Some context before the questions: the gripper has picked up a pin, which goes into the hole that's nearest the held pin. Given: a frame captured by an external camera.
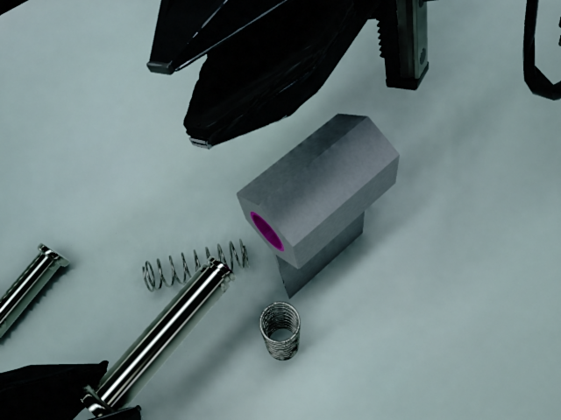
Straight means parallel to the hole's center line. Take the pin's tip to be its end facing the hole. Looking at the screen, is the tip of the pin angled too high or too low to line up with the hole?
Too high
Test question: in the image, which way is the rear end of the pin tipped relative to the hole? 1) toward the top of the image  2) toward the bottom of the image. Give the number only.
2
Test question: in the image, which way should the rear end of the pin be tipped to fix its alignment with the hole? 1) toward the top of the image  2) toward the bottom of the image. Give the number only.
1
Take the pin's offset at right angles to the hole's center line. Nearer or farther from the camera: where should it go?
farther
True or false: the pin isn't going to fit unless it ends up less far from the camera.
False
